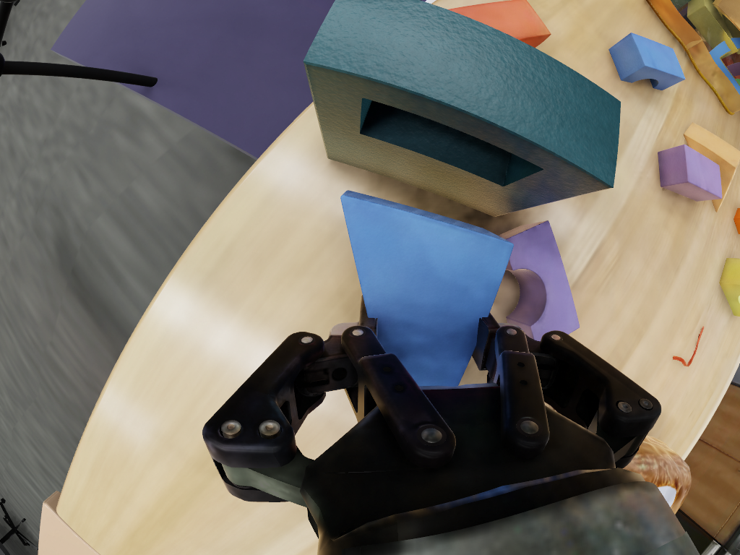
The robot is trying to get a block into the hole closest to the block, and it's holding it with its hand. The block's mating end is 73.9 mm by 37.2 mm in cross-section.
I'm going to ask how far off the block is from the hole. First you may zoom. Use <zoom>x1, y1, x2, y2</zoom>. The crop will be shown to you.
<zoom>150, 0, 580, 430</zoom>
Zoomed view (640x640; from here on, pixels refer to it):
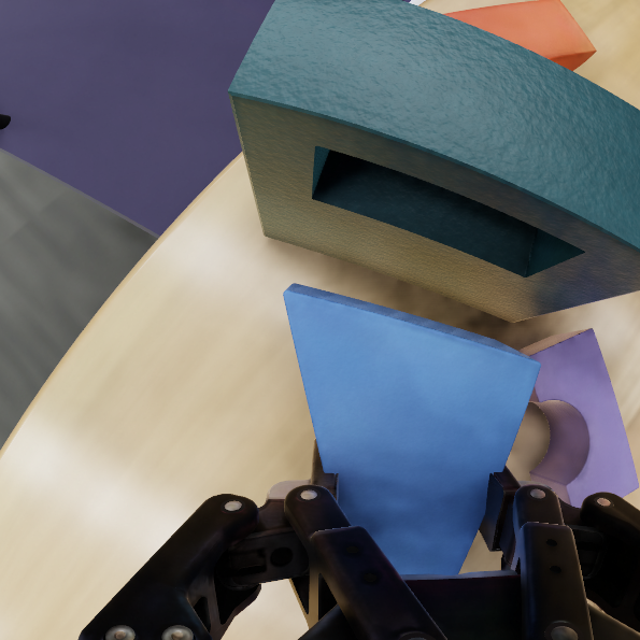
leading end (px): [409, 317]
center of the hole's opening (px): [439, 218]
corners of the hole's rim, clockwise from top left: [315, 144], [586, 251], [525, 278], [311, 198]
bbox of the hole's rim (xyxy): [311, 144, 586, 278]
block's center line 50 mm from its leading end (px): [363, 468]
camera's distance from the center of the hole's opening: 14.6 cm
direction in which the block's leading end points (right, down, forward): [0.25, -0.92, -0.29]
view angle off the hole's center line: 67°
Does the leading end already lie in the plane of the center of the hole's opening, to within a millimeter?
no
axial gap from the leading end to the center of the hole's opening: 28.9 mm
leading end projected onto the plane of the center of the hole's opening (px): [436, 230]
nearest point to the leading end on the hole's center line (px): [411, 310]
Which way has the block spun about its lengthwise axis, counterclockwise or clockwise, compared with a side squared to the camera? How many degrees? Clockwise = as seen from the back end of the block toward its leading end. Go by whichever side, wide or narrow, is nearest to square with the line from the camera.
clockwise, 12°
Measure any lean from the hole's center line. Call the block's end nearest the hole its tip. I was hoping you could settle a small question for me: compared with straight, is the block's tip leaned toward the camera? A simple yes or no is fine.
Yes
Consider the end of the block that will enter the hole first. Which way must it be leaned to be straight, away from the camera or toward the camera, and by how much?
Away from the camera, 14°
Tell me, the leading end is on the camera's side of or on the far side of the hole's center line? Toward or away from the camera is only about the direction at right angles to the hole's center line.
far side
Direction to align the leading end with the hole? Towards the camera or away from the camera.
towards
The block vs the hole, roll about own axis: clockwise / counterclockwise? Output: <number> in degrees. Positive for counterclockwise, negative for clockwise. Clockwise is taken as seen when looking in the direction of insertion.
-2
